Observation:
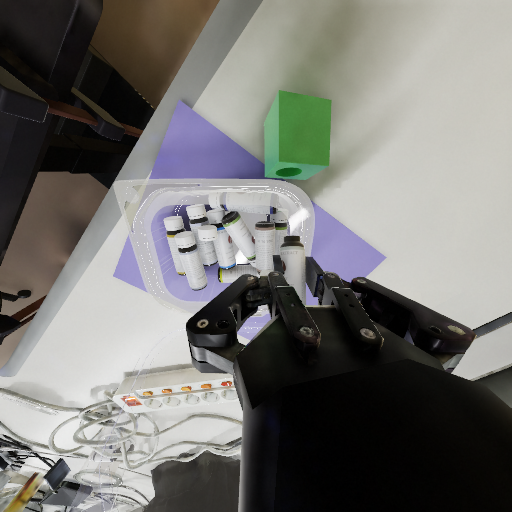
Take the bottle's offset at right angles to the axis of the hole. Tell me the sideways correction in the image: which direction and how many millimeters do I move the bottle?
Left, 3.7 mm
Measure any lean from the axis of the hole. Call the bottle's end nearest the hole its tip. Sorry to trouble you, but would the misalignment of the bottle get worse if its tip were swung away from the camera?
Yes
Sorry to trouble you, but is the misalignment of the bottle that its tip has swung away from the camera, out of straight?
Yes
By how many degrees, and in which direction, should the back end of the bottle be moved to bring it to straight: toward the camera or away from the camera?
14°, away from the camera
